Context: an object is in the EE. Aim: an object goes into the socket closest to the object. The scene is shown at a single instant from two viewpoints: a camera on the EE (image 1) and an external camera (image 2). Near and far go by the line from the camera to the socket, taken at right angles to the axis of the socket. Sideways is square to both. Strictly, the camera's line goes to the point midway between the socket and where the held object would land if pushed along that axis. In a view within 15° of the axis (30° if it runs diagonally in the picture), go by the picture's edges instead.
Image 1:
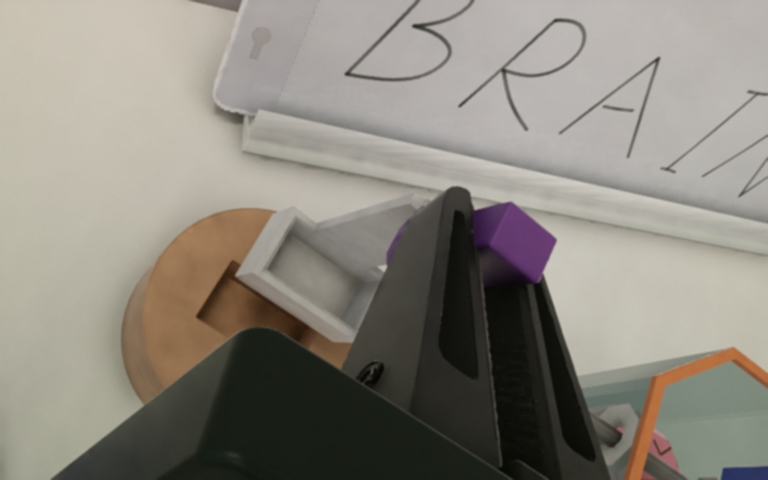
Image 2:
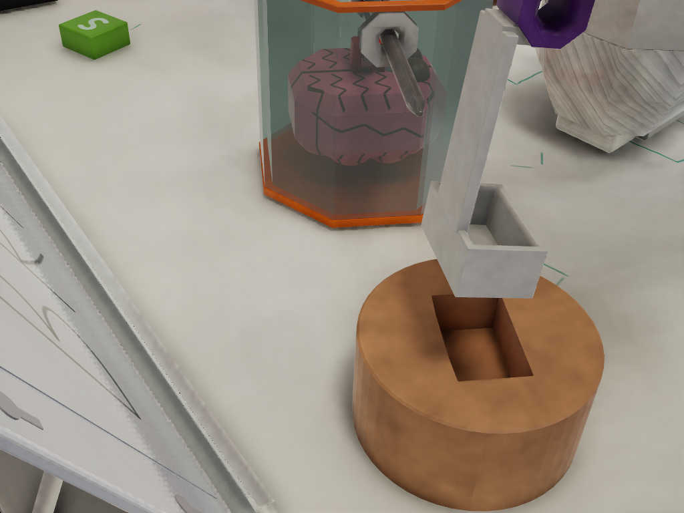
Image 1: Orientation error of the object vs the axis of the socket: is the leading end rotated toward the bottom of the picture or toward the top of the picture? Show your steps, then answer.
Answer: Leading end at x=303, y=278
50 mm back along its center line: x=382, y=265
If it were straight, that would be at x=377, y=233
The difference has a component of 30.5 px toward the bottom of the picture
At about 3.96 px/mm, that's 30.5 / 3.96 = 7.7 mm
Its rear end leans asin(7.7 / 50) = 9° that way, so its leading end points toward the top of the picture
Answer: up
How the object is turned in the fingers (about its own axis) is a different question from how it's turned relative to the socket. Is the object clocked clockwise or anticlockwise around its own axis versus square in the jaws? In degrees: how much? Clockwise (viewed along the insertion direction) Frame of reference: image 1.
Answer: clockwise, 1 degree
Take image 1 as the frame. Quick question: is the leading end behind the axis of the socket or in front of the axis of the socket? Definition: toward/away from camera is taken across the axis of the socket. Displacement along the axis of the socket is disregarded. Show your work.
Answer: Image 1: leading end at x=303, y=278, socket at x=262, y=318
Image 2: leading end at x=473, y=260, socket at x=479, y=333
Let g be the gap along the axis, d the offset away from image 1's camera, and s the offset downward in image 1
s ≈ -4.2 mm
In image 1 it looks 16.8 mm out along the axis: 0.37 g + 0.93 d + 0.02 s = 16.8
In image 2 it looks 20.8 mm out along the axis: 0.72 g + 0.06 d + 0.69 s = 20.8
Solving: g = 32.5 mm, d = 5.2 mm
Answer: behind
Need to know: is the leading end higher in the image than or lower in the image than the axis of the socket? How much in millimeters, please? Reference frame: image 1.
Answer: higher, 4.2 mm
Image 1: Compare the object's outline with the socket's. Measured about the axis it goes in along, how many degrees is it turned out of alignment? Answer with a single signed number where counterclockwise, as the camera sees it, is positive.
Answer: +2 degrees
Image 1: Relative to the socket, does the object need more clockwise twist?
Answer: Yes.
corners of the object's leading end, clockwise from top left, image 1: x=272, y=213, x=367, y=280, x=334, y=342, x=234, y=276
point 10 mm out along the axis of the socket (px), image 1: x=272, y=312
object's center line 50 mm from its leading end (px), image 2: x=517, y=101
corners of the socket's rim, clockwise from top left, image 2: x=429, y=295, x=499, y=291, x=533, y=375, x=456, y=381
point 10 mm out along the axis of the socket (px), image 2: x=483, y=311
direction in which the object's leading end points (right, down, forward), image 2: [-0.14, 0.84, 0.53]
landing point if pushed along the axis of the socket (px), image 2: x=460, y=338
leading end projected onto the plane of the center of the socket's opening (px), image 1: x=268, y=300
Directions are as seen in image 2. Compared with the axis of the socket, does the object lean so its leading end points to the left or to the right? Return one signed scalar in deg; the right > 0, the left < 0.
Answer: -5
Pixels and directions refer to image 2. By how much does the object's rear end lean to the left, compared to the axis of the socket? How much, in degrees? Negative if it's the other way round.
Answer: -5
